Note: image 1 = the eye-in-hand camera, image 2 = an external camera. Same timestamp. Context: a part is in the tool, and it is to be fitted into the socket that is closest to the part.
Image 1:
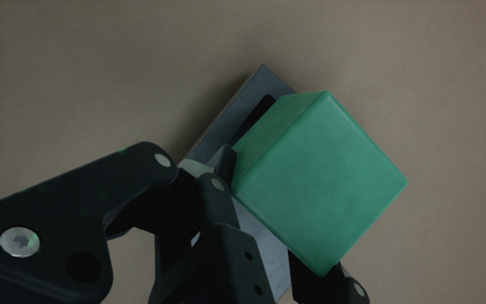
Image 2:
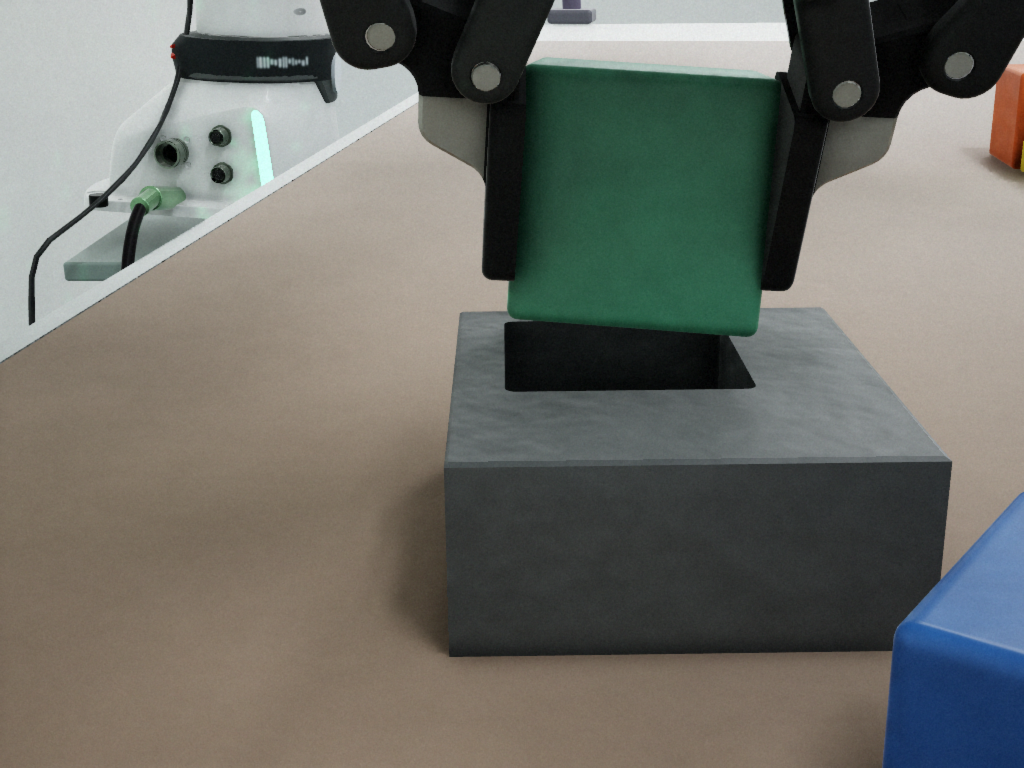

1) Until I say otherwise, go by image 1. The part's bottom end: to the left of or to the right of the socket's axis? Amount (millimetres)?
2 mm right
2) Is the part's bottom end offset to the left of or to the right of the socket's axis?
right
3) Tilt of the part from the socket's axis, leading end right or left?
left
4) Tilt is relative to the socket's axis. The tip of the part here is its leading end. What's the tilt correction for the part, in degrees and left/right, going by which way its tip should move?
5° right
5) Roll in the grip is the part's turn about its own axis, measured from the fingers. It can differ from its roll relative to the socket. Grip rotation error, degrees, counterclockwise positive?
-6°
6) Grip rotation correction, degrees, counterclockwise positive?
+6°
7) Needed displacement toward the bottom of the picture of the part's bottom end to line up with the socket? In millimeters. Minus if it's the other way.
-1
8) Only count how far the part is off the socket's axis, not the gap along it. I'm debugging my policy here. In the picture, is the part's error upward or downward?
Downward
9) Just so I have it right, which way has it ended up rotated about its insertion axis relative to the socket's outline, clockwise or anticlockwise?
Clockwise
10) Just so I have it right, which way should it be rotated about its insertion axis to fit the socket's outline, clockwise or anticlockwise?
Anticlockwise
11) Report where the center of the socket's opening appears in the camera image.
(273,161)
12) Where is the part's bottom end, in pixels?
(281,166)
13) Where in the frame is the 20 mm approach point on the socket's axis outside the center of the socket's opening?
(282,167)
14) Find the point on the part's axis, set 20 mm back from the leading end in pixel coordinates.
(296,173)
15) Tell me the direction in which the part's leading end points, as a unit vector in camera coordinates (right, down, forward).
[-0.21, -0.11, 0.97]
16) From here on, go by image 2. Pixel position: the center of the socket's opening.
(620,352)
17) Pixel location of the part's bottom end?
(630,304)
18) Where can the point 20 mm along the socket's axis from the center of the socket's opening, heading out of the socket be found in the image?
(622,262)
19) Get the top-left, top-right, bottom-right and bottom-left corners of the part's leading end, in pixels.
(524,275), (738,291), (757,340), (505,320)
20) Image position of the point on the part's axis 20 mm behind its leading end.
(638,212)
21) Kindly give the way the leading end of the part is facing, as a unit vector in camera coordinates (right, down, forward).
[-0.06, 0.96, 0.26]
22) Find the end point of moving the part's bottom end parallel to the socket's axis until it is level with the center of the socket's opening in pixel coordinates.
(629,351)
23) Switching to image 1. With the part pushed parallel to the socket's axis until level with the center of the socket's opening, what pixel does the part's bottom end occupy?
(277,163)
